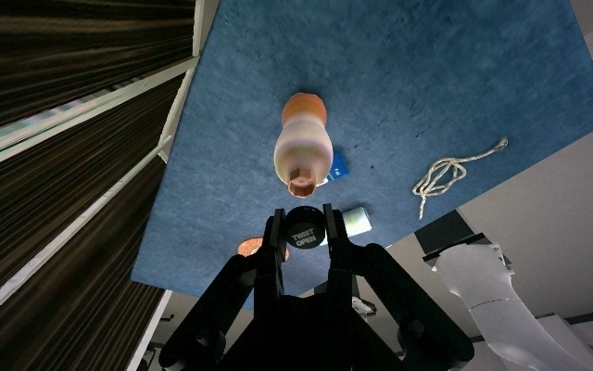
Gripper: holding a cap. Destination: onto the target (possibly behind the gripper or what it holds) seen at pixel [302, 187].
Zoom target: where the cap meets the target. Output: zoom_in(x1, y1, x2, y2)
zoom_in(270, 180, 370, 280)
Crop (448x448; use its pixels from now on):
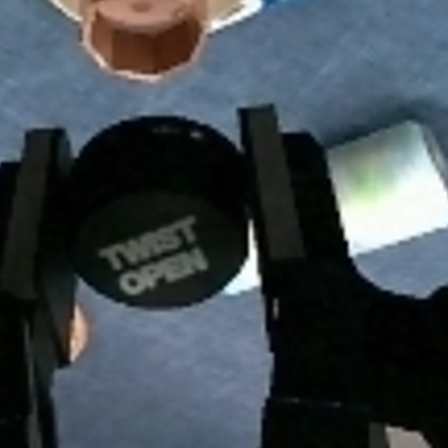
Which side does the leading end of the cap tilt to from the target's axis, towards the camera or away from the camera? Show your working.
If it were straight, the cap would be seen about 50° from end-on
It's seen about 44° from end-on
Its back end leans 50 - 44 = 6° towards the camera, so its leading end points away from the camera
=> Away
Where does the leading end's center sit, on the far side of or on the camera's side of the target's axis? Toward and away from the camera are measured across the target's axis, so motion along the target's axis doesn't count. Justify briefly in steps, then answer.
Leading end at (159, 183), target at (144, 35)
Gap along the axis ≈ 35.1 mm
Pushed straight on, it lands at (157, 55)
Its miss has a component of 20.3 px away from the camera
Scale that way ≈ 3.53 px/mm
Offset = 20.3 / 3.53 = 5.8 mm
=> Far side
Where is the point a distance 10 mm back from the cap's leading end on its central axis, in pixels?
(159, 223)
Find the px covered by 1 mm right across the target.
4.8
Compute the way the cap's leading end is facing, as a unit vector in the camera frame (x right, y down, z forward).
[0.03, -0.56, 0.82]
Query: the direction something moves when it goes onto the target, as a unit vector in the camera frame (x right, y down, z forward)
[0.02, -0.65, 0.76]
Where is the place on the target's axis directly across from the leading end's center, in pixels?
(145, 162)
